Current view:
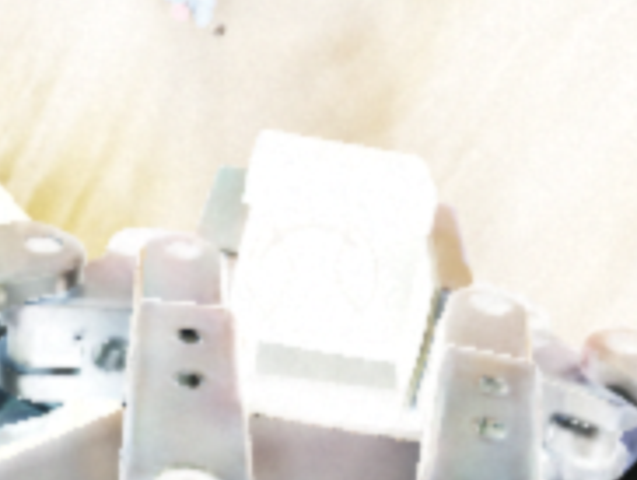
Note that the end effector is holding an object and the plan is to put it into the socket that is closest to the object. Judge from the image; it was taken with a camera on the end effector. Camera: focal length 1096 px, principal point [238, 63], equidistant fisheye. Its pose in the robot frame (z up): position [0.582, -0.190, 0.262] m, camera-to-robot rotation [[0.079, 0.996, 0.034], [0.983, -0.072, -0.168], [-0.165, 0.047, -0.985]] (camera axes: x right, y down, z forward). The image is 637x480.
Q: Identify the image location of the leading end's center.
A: [312, 321]
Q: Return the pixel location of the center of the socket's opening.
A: [334, 353]
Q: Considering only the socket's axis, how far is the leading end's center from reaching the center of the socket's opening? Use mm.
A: 8 mm
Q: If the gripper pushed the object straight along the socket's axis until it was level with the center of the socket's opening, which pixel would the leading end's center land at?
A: [308, 362]
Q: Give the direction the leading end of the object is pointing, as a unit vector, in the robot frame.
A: [0.97, -0.25, -0.05]
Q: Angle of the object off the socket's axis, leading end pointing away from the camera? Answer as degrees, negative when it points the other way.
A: 3
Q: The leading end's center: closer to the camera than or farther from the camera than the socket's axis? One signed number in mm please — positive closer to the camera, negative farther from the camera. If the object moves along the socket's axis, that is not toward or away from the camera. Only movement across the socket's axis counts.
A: 7
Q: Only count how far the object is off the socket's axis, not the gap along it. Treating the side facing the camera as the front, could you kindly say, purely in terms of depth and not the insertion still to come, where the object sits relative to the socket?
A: In front of it
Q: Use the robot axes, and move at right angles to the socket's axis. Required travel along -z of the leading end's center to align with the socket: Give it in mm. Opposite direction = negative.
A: 7
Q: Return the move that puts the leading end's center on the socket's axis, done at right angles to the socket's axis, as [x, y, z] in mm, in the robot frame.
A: [0.7, 4.2, -7.0]
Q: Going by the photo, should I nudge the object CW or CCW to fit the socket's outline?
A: Nudge it 5° CW.
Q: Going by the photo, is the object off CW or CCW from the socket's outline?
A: It's off 5° CCW.
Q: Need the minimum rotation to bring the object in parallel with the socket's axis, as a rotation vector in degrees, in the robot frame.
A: [0, -3, 5]
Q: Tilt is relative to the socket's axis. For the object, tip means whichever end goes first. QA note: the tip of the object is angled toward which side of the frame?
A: Left
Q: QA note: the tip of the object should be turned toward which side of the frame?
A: Right
